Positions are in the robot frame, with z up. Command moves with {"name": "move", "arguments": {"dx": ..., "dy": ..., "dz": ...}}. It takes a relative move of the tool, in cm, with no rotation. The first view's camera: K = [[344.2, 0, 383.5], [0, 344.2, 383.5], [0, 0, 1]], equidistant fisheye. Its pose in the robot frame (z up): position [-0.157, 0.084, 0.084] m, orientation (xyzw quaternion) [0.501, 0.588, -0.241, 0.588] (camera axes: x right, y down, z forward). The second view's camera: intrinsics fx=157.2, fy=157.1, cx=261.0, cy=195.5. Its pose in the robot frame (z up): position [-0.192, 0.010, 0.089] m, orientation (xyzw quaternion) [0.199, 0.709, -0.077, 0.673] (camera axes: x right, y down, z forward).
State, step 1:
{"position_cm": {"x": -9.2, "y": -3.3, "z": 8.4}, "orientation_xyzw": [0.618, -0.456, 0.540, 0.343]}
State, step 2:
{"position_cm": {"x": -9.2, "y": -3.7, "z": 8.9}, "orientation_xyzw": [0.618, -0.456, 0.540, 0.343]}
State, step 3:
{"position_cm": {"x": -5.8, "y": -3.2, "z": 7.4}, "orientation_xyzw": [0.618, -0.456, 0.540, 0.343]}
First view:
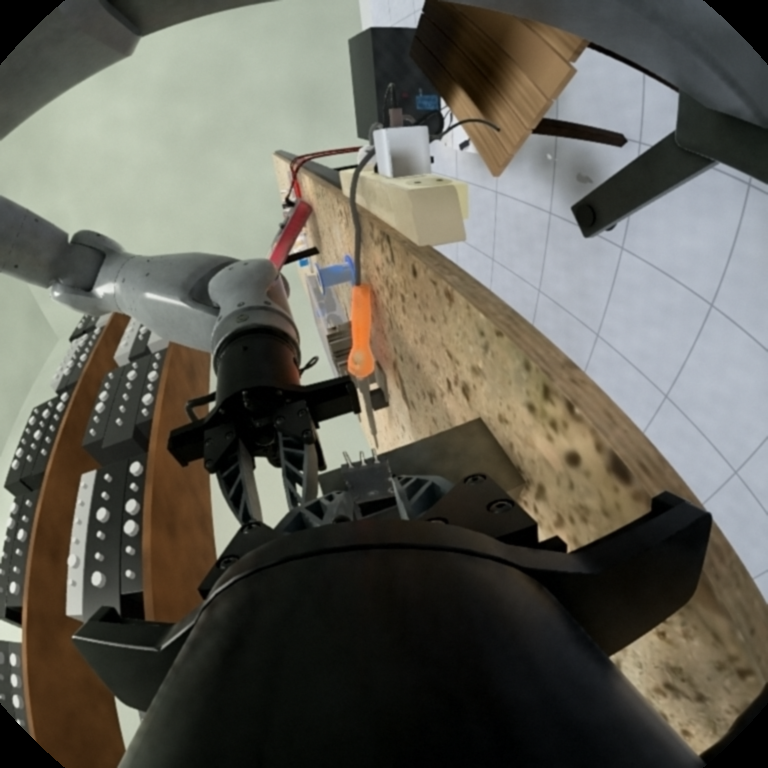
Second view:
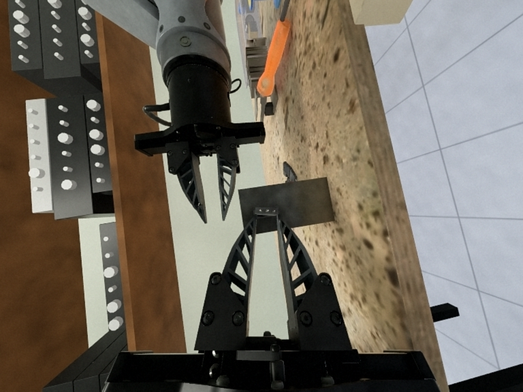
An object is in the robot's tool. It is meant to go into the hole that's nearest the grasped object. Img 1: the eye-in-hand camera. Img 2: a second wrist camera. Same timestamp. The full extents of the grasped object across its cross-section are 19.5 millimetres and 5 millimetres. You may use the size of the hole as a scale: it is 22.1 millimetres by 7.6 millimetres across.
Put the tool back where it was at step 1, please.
{"name": "move", "arguments": {"dx": -3.4, "dy": -0.1, "dz": 1.0}}

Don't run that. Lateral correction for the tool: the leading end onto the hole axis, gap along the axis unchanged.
{"name": "move", "arguments": {"dx": 0.0, "dy": 0.0, "dz": -0.2}}
